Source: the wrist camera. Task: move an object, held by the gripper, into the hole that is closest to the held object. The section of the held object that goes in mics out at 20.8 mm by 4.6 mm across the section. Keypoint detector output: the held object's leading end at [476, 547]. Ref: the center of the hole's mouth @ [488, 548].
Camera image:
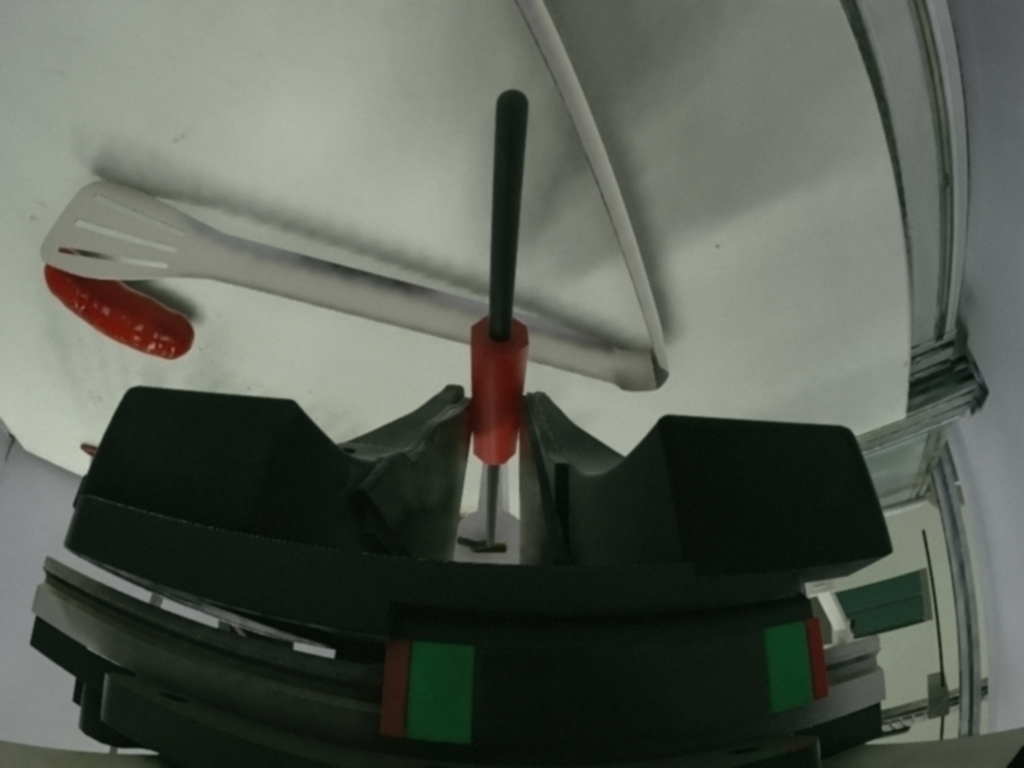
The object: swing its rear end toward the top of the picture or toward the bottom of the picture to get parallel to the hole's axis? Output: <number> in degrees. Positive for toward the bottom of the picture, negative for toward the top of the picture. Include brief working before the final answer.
Leading end at [476, 547]
50 mm back along its center line: [475, 514]
If it were straight, that would be at [447, 528]
The difference has a component of 14.4 px toward the top of the picture
At about 2.03 px/mm, that's 14.4 / 2.03 = 7.1 mm
Its rear end leans asin(7.1 / 50) = 8° that way, so its leading end points toward the bottom of the picture
Answer: 8

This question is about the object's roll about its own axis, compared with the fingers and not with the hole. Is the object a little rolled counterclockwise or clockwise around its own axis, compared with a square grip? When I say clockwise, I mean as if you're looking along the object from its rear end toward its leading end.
counterclockwise

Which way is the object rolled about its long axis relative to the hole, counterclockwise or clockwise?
counterclockwise

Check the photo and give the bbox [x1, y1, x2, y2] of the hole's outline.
[470, 543, 506, 552]

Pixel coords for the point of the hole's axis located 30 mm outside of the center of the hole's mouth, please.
[474, 538]

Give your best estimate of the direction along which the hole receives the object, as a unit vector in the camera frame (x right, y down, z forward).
[0.20, 0.50, 0.84]

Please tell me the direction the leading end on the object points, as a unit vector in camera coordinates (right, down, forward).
[-0.06, 0.62, 0.78]

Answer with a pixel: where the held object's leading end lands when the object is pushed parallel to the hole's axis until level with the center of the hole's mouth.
[483, 551]

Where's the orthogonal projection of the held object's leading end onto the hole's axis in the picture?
[481, 543]
